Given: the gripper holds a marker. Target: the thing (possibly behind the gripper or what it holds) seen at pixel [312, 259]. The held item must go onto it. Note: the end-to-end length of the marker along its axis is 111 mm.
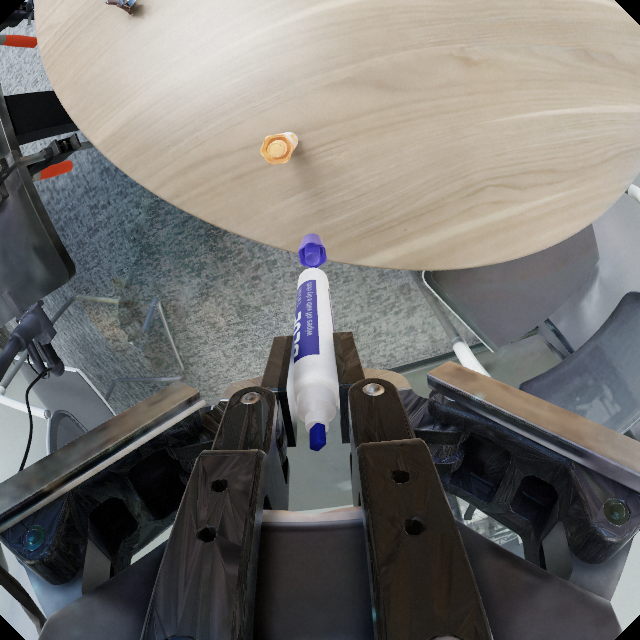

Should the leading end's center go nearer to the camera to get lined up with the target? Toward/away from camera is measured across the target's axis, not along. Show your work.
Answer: Leading end at (313, 281), target at (312, 259)
Gap along the axis ≈ 24.8 mm
Pushed straight on, it lands at (312, 262)
Its miss has a component of 3.1 px further from the camera
Scale that way ≈ 1.38 px/mm
Offset = 3.1 / 1.38 = 2.2 mm
=> yes
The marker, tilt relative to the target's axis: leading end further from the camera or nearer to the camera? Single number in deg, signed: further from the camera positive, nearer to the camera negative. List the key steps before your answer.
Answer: If it were straight, the marker would be seen about 29° from end-on
It's seen about 24° from end-on
Its rear end leans 29 - 24 = 5° nearer to the camera, so its leading end points further from the camera
=> 5
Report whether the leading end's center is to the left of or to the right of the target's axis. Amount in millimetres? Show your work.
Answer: Leading end at (313, 281), target at (312, 259)
Gap along the axis ≈ 24.8 mm
Pushed straight on, it lands at (312, 262)
Its miss has a component of 0.3 px to the left
Scale that way ≈ 1.54 px/mm
Offset = 0.3 / 1.54 = 0.2 mm
=> left, 0.2 mm
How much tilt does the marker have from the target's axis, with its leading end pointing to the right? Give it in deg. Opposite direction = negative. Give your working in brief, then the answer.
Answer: Leading end at (313, 281)
50 mm back along its center line: (314, 327)
If it were straight, that would be at (314, 336)
The difference has a component of 0.3 px to the left
At about 2.28 px/mm, that's 0.3 / 2.28 = 0.1 mm
Its rear end leans asin(0.1 / 50) = 0° that way
=> 0
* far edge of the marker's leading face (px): (313, 294)
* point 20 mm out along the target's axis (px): (313, 273)
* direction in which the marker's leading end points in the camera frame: [-0.03, -0.52, 0.85]
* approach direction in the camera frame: [-0.04, -0.60, 0.80]
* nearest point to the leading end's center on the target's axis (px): (313, 277)
